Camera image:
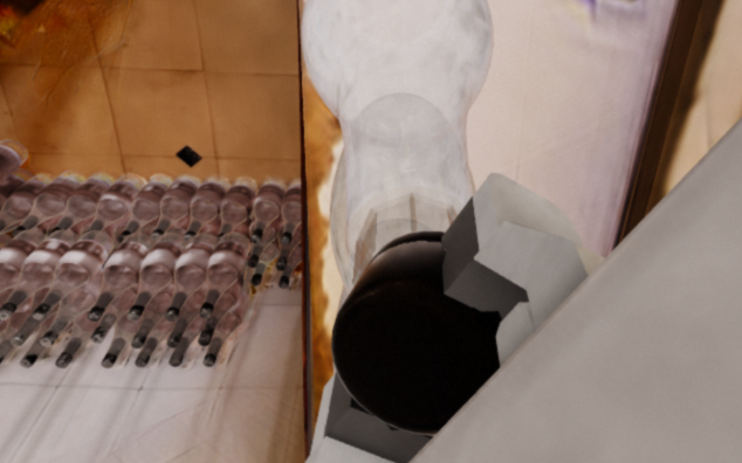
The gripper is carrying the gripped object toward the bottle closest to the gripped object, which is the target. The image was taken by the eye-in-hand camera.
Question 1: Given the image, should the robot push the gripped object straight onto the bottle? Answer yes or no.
No. Swing the gripped object's rear end 16° right and 11° away from the camera, pivoting on its leading end. Move the gripped object 0.0042 m left. Then push it straight on.
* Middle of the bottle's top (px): (415, 281)
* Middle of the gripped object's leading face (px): (438, 301)
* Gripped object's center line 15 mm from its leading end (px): (419, 353)
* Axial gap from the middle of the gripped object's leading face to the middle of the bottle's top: 0.0065 m
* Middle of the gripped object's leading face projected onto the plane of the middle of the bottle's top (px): (435, 278)
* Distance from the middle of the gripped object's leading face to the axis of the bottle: 0.0042 m
